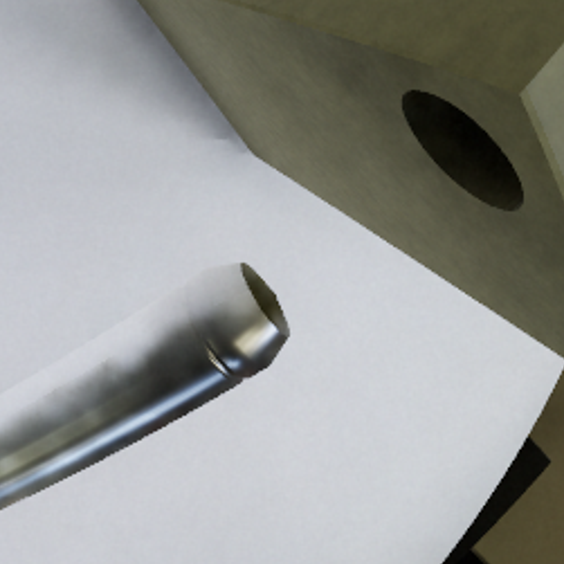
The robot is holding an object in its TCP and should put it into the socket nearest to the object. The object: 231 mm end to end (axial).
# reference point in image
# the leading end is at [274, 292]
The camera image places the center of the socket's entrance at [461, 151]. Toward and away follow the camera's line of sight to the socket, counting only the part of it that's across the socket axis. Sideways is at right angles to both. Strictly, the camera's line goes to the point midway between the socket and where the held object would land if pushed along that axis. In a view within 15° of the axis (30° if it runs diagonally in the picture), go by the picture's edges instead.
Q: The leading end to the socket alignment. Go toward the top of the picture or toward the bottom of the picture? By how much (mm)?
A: 2.9 mm down

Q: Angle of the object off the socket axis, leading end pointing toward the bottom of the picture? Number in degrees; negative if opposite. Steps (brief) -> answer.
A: Leading end at [274, 292]
20 mm back along its center line: [99, 406]
If it were straight, that would be at [105, 437]
The difference has a component of 29.6 px toward the top of the picture
At about 10.62 px/mm, that's 29.6 / 10.62 = 2.8 mm
Its rear end leans asin(2.8 / 20) = 8° that way, so its leading end points toward the bottom of the picture
Final answer: 8

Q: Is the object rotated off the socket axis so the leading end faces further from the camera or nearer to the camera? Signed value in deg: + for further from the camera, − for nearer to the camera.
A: -12

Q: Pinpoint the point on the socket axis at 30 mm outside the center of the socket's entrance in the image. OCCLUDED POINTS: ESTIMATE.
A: [226, 377]

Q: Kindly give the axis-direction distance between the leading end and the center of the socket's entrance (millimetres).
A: 21.7

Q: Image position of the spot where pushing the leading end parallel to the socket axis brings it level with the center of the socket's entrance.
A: [440, 129]
